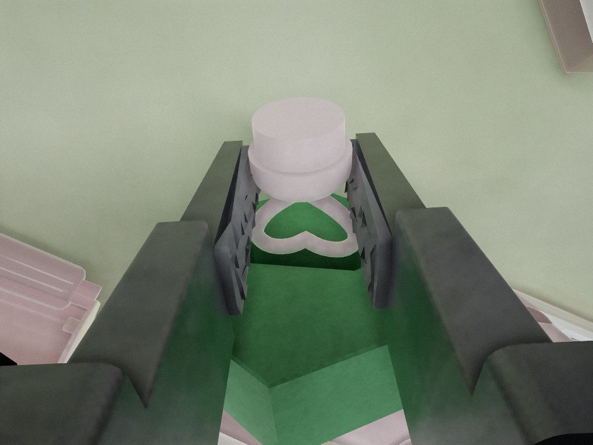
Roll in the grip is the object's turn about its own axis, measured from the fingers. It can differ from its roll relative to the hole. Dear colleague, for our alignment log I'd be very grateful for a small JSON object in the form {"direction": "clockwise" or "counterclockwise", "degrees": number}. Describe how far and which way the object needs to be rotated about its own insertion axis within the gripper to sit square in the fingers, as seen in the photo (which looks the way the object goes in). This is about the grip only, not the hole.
{"direction": "counterclockwise", "degrees": 9}
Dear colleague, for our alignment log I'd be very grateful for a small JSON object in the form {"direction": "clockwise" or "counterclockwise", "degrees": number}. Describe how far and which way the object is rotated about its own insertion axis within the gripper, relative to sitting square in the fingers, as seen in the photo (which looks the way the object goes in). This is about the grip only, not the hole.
{"direction": "clockwise", "degrees": 9}
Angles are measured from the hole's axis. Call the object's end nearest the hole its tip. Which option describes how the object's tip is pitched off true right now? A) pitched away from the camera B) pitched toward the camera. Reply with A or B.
A
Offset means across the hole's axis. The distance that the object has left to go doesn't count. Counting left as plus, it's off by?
-1.8 mm
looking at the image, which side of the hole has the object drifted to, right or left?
right
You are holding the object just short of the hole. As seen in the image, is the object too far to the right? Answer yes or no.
Yes
